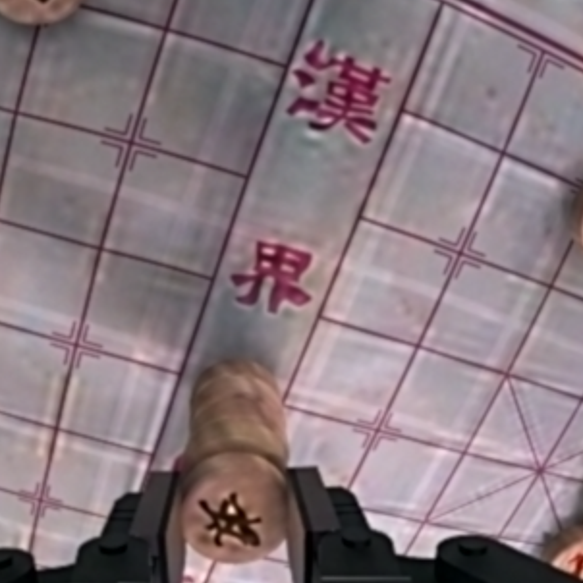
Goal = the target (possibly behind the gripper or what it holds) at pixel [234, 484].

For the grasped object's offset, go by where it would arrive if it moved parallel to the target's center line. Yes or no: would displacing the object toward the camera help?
Yes
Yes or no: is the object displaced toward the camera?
No
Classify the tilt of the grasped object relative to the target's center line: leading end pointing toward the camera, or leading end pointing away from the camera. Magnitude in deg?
away, 8 degrees
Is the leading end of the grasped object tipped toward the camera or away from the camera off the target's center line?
away
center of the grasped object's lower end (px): (234, 497)
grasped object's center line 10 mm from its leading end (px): (235, 521)
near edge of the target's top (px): (233, 439)
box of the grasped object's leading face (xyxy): [180, 450, 289, 542]
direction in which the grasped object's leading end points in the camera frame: [-0.03, -0.31, 0.95]
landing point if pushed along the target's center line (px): (234, 492)
